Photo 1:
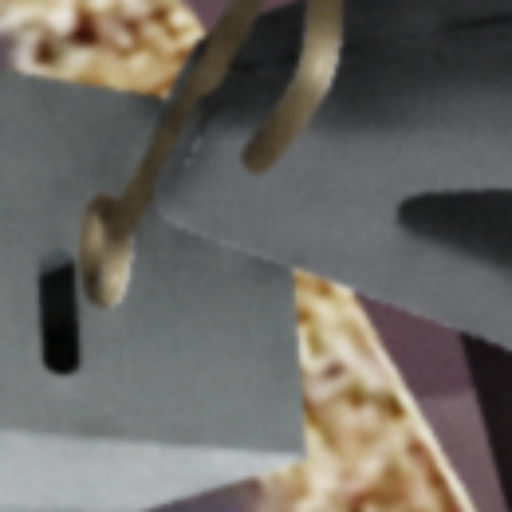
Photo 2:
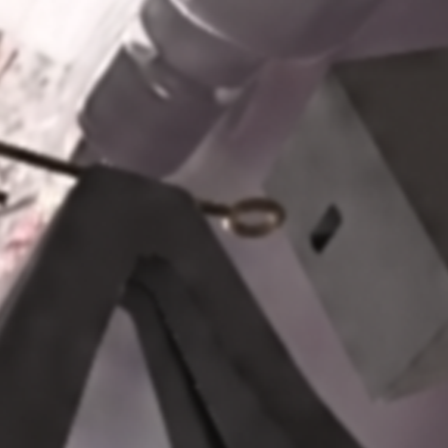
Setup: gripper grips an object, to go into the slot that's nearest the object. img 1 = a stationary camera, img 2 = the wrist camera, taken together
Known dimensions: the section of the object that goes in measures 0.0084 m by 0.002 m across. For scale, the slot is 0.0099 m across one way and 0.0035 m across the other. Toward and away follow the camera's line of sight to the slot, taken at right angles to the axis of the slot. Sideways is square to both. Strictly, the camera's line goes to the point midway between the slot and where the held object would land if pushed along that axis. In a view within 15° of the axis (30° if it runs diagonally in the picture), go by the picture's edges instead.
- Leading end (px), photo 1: (89, 274)
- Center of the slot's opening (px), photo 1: (58, 311)
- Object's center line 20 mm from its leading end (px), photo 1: (167, 150)
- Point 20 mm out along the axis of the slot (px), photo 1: (220, 241)
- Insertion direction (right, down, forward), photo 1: [-0.54, 0.14, 0.83]
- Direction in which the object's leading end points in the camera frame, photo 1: [-0.23, 0.29, 0.93]
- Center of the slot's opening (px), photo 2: (325, 229)
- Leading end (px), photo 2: (282, 223)
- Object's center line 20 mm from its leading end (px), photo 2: (145, 193)
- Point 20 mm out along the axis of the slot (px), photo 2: (196, 254)
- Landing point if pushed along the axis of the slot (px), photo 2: (322, 215)
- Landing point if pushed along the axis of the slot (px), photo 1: (39, 296)

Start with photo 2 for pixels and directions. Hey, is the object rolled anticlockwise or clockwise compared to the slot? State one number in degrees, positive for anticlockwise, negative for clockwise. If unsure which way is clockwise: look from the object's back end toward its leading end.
-1

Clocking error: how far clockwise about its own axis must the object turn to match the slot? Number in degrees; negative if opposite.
-1

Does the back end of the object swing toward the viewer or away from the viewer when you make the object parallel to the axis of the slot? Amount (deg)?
1° toward

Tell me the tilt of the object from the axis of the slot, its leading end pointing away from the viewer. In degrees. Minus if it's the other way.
-1

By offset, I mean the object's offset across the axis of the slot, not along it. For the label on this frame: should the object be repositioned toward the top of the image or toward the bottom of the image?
Bottom

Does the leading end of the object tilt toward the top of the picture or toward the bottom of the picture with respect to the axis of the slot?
Down
